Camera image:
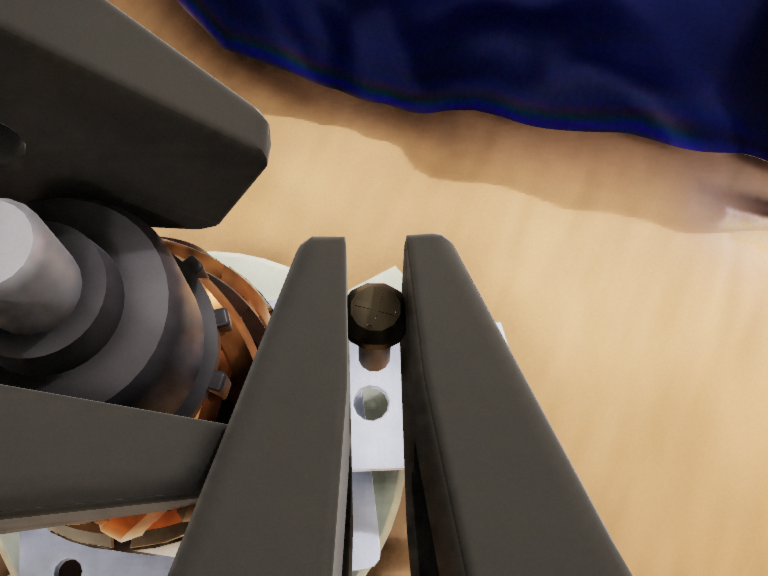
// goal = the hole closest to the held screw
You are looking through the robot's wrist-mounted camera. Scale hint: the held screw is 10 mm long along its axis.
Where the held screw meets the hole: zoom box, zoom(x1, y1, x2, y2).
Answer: zoom(250, 230, 480, 460)
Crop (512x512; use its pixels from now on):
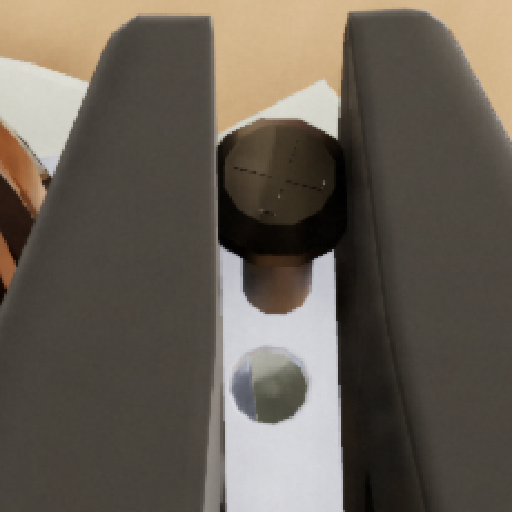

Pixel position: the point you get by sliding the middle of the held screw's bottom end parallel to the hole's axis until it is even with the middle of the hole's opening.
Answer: [260, 415]

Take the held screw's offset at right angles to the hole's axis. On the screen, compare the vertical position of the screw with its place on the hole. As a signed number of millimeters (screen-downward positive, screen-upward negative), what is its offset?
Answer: +2 mm

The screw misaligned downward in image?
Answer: Yes

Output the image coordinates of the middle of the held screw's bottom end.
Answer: [276, 287]

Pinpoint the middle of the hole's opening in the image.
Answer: [269, 385]

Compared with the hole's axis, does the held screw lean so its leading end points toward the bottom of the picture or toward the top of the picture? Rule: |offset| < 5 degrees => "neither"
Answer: Down

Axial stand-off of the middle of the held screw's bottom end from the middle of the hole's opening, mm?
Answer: Can't tell exactly when looking along the axis: roughly 26 to 37 mm. A look from the side would help.
